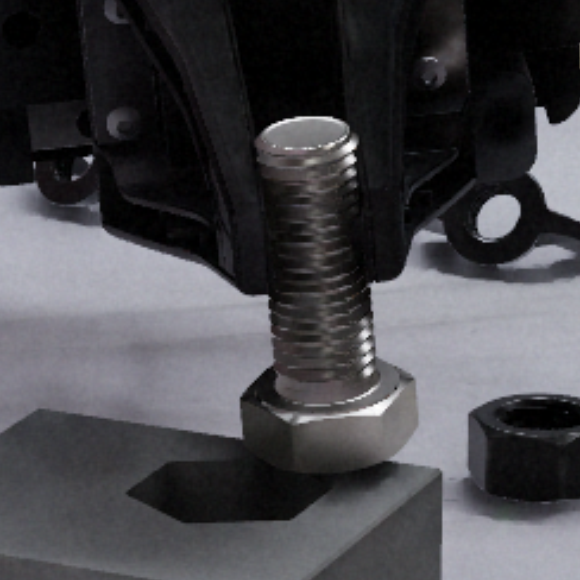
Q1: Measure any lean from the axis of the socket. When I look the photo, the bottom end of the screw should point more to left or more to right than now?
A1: left

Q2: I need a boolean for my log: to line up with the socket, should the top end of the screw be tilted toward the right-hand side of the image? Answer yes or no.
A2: yes

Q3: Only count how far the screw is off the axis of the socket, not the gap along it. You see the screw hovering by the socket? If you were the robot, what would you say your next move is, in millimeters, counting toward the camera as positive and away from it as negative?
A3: +14.2 mm

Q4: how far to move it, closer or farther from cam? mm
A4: closer, 14.2 mm

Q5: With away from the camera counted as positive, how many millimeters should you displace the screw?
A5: -14.2 mm

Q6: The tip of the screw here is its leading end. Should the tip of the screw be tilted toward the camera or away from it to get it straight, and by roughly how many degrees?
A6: Toward the camera, 6°

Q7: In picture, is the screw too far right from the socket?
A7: Yes

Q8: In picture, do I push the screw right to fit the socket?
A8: No
